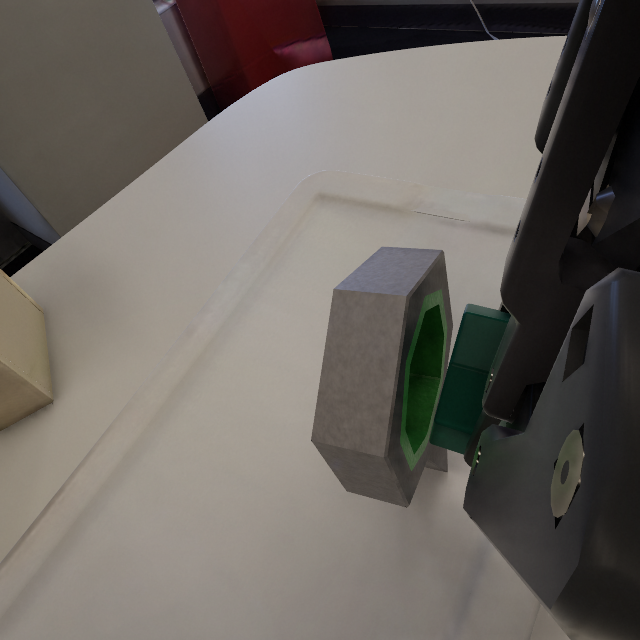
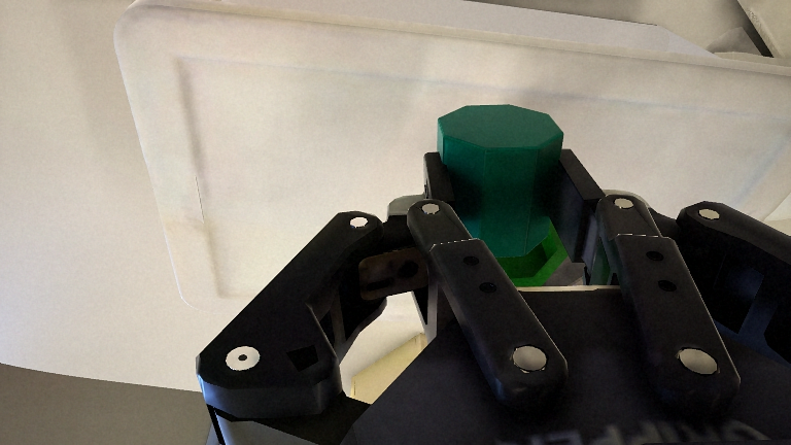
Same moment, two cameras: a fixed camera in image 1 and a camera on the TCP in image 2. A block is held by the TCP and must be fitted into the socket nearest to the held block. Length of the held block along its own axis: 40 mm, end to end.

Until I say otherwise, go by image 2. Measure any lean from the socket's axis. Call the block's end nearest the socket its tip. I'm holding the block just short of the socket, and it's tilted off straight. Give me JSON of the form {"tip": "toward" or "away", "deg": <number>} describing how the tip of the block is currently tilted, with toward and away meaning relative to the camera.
{"tip": "toward", "deg": 11}

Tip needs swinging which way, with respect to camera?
Away from the camera.

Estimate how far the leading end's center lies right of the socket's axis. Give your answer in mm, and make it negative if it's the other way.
-3

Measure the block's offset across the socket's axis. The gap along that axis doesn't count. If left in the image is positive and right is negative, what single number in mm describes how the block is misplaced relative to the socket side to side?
+3 mm

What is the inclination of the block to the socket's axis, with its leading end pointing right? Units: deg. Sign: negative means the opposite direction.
1
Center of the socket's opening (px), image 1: [427, 377]
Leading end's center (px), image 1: [447, 371]
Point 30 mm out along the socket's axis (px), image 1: [545, 396]
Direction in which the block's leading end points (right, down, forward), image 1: [-0.93, -0.25, 0.27]
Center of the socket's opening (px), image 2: [498, 237]
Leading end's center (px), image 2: [489, 227]
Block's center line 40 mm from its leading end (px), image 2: [498, 123]
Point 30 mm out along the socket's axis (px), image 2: [506, 173]
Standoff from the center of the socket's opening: 5 mm
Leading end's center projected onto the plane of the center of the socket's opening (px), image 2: [488, 236]
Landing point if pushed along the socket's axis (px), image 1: [429, 368]
